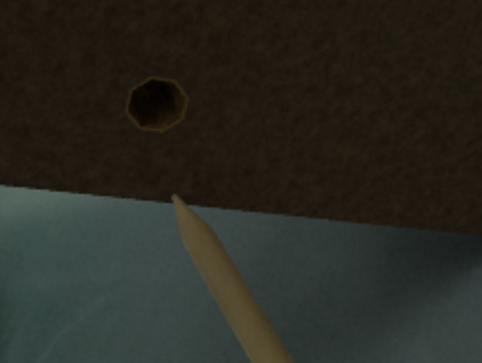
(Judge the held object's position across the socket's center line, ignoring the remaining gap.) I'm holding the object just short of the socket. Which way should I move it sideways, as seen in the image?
Right.
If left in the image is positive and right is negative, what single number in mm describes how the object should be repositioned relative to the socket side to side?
-2.1 mm
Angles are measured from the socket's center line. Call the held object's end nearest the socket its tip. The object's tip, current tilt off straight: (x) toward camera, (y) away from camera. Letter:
y
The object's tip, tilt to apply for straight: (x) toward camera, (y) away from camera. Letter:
x
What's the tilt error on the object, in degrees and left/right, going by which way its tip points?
6° left
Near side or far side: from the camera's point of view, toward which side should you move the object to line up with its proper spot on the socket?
Far side
